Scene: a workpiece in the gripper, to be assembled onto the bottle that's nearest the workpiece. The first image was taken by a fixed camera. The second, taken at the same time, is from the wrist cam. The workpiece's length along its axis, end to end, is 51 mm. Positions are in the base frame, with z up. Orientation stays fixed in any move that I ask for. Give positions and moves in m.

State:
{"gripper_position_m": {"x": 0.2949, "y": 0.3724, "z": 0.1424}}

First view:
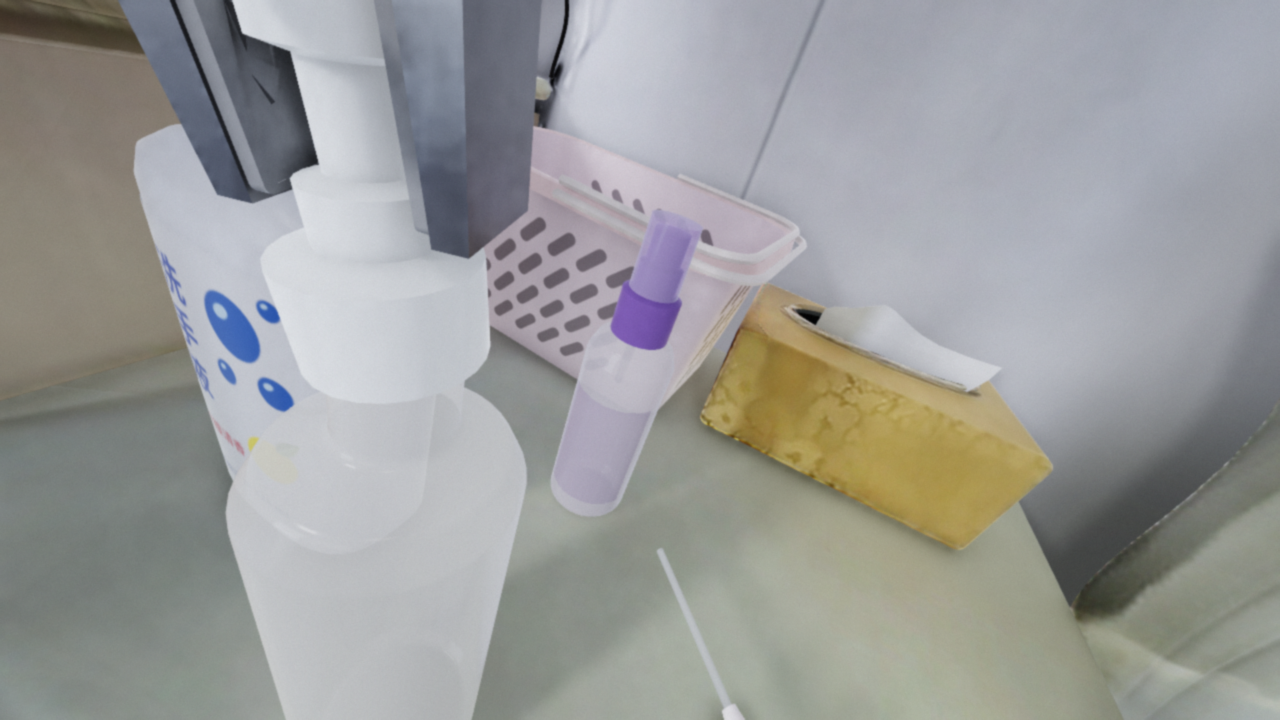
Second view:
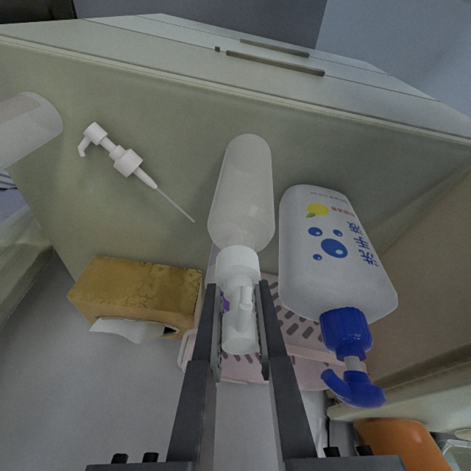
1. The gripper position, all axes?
{"x": 0.2949, "y": 0.3724, "z": 0.1424}

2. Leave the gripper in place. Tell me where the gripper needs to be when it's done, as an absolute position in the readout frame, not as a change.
{"x": 0.2949, "y": 0.3724, "z": 0.1424}
